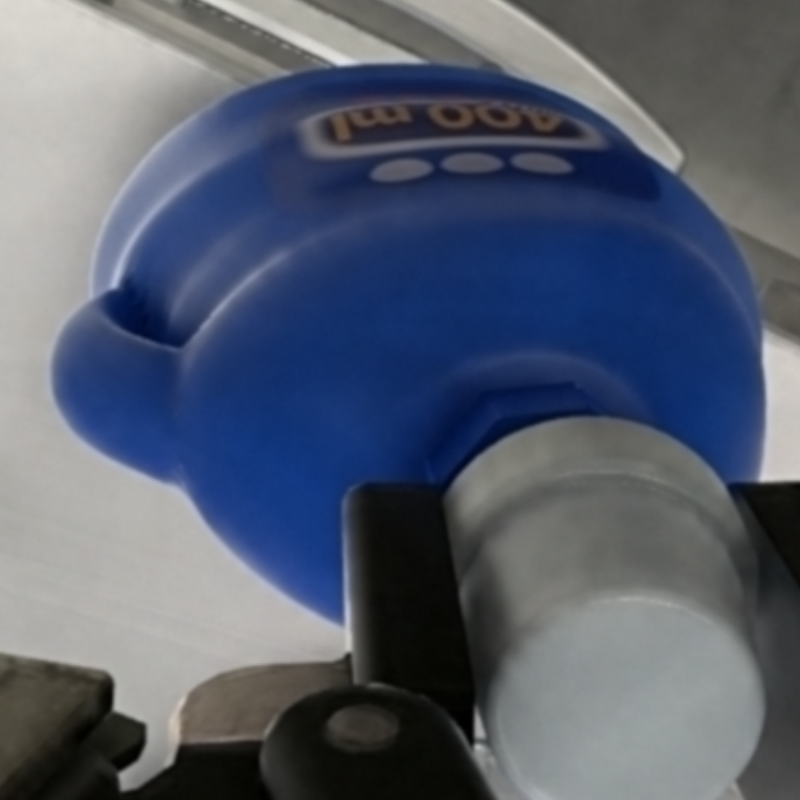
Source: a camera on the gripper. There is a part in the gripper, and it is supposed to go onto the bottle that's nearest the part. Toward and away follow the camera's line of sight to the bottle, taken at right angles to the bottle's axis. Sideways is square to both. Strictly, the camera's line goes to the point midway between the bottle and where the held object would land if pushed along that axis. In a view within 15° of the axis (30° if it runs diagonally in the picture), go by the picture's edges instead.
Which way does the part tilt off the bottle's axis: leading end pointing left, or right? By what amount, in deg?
right, 7°
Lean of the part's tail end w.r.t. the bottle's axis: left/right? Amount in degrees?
left, 7°
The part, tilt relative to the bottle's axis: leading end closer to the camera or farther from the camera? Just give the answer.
closer
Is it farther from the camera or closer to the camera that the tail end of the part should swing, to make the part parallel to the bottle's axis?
closer
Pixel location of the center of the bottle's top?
[553, 518]
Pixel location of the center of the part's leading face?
[582, 561]
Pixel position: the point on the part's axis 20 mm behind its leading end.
[616, 689]
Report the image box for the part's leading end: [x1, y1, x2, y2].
[424, 414, 742, 700]
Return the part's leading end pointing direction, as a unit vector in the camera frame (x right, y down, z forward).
[0.05, -0.33, 0.94]
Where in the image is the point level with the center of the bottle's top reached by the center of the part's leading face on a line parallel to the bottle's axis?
[556, 517]
